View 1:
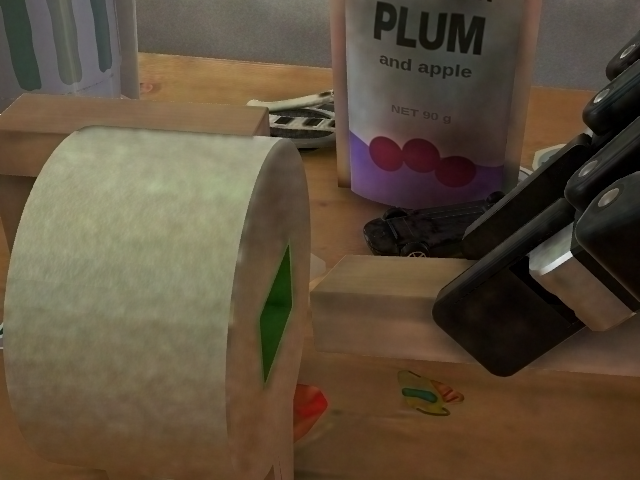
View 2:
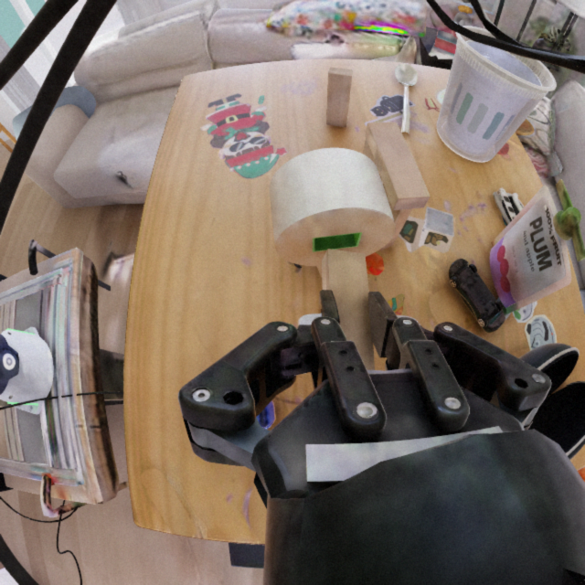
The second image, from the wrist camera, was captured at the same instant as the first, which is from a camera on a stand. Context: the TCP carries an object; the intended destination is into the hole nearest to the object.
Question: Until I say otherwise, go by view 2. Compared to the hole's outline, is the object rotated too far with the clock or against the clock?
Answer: with
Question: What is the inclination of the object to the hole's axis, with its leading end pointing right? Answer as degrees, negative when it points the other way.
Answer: +6
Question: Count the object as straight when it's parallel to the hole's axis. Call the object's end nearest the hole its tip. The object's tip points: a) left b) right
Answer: b
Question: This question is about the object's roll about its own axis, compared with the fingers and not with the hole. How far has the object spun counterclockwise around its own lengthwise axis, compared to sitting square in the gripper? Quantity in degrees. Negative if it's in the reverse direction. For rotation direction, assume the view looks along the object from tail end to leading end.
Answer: -10
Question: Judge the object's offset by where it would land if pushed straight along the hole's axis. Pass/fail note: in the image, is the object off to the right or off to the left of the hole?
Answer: Off to the right
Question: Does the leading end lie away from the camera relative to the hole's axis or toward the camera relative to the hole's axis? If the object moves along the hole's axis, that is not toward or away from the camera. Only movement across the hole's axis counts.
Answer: Toward
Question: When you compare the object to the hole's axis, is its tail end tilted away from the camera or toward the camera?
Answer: Toward
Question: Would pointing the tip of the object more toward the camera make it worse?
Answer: No
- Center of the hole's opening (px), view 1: (277, 311)
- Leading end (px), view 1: (330, 301)
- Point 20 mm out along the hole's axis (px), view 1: (361, 320)
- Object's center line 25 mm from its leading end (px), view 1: (435, 307)
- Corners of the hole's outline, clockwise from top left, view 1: (288, 243), (292, 305), (264, 384), (259, 318)
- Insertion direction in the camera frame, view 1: [-0.98, -0.09, 0.17]
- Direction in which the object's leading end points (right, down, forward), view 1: [-0.93, -0.03, 0.36]
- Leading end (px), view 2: (343, 256)
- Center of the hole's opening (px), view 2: (336, 242)
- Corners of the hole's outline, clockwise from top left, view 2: (314, 238), (360, 233), (356, 246), (314, 251)
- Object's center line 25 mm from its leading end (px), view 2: (345, 292)
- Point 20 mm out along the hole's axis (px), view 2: (341, 270)
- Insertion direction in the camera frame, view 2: [-0.12, -0.95, 0.30]
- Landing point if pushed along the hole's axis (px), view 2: (339, 239)
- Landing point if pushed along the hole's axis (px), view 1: (278, 296)
